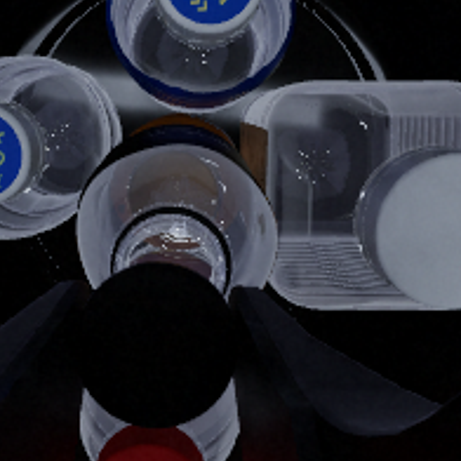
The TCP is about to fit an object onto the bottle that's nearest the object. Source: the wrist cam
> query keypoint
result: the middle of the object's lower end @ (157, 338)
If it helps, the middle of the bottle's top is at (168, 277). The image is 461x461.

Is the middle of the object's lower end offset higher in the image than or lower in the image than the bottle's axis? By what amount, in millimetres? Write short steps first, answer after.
Leading end at (157, 338), bottle at (168, 277)
Gap along the axis ≈ 33.0 mm
Pushed straight on, it lands at (165, 295)
Its miss has a component of 17.9 px down in the image
Scale that way ≈ 4.1 px/mm
Offset = 17.9 / 4.1 = 4.4 mm
Final answer: lower, 4.4 mm
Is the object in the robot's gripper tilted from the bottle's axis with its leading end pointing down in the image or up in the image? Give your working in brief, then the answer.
Leading end at (157, 338)
10 mm back along its center line: (156, 344)
If it were straight, that would be at (154, 356)
The difference has a component of 10.9 px up in the image
At about 5.35 px/mm, that's 10.9 / 5.35 = 2.0 mm
Its rear end leans asin(2.0 / 10) = 12° that way, so its leading end points down in the image
Final answer: down
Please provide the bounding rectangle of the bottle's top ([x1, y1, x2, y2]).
[116, 226, 221, 328]
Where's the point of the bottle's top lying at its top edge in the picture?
(168, 225)
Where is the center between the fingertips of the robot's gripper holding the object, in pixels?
(157, 275)
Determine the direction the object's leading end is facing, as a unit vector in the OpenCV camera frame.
[0.00, 0.06, 1.00]
